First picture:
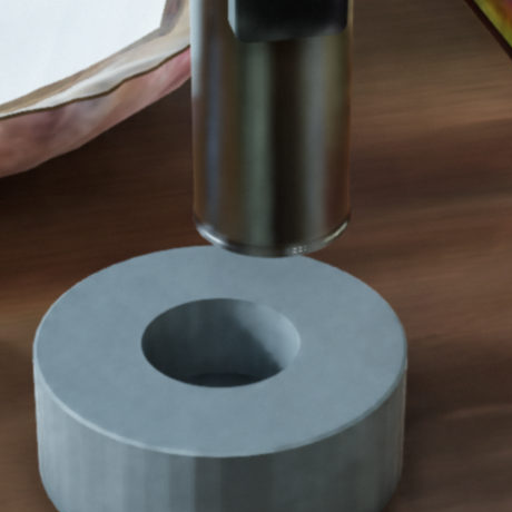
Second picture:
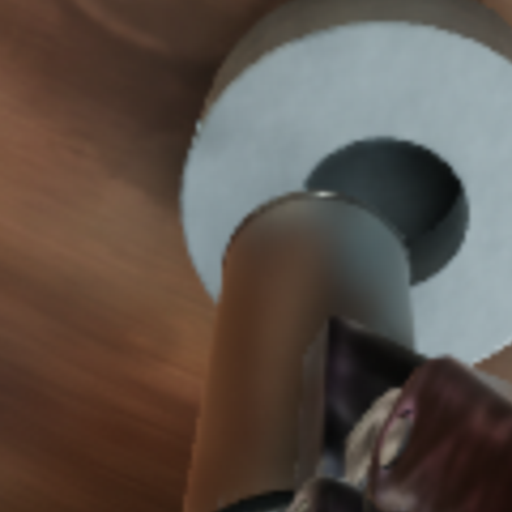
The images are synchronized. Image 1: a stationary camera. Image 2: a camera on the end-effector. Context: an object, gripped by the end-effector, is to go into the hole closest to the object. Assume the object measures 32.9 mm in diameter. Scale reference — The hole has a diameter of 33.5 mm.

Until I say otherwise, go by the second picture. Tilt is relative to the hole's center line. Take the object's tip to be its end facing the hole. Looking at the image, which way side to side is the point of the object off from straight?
Left
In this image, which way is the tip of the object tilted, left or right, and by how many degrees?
Left, 2 degrees
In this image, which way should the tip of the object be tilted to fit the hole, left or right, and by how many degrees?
Right, 2 degrees
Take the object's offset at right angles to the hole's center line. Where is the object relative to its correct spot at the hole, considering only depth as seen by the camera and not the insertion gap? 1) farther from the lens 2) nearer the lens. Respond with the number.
2
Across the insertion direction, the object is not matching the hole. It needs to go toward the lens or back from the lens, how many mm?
Back from the lens, 2.7 mm.
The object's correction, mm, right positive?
11.6 mm
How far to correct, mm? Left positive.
-11.6 mm
